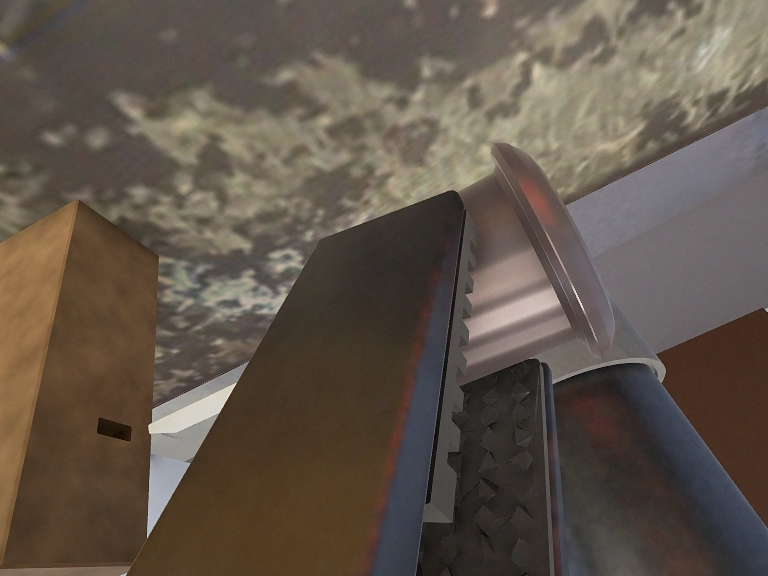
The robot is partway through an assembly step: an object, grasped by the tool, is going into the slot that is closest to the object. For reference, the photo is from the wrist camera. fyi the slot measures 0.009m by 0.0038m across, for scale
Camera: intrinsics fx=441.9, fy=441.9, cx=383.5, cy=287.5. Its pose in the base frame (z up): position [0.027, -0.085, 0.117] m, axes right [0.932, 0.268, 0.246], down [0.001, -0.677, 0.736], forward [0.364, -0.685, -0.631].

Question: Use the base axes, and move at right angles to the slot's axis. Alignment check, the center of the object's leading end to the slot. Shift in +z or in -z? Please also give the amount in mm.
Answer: -z, 3.6 mm
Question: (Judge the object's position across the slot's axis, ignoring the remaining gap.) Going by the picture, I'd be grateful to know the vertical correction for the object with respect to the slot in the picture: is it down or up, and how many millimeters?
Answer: Up, 4.3 mm
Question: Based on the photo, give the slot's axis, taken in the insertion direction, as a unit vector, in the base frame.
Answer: [-0.78, -0.63, 0.00]
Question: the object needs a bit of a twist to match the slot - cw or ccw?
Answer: cw
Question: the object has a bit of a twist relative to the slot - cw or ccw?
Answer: ccw
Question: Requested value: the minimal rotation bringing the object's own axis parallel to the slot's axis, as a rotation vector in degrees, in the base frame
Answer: [-3, 4, -7]
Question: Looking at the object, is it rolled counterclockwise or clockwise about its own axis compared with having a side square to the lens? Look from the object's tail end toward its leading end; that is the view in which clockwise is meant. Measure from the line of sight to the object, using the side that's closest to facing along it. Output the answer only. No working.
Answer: Clockwise
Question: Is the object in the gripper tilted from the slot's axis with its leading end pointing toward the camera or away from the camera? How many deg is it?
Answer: Away, 9 degrees
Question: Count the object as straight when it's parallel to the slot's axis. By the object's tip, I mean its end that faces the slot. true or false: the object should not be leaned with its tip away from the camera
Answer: true
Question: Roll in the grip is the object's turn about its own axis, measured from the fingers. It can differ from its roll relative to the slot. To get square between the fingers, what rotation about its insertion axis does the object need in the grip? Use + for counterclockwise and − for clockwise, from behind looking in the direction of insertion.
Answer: -31°
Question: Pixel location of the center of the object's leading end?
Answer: (162, 428)
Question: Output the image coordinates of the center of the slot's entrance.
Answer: (115, 429)
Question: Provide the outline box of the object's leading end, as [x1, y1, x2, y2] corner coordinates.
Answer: [147, 424, 176, 434]
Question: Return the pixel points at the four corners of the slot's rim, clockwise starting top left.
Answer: (98, 417), (131, 426), (130, 442), (96, 433)
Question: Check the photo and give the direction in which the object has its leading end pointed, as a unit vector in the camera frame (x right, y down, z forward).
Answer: [-0.86, 0.43, 0.29]
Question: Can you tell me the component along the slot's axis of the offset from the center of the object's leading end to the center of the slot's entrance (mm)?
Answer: 11.3 mm
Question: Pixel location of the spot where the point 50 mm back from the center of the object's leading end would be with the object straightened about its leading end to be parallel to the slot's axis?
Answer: (362, 336)
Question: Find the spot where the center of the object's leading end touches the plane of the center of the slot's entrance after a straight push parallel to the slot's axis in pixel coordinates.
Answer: (121, 447)
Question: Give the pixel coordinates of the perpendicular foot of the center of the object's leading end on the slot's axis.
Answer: (155, 410)
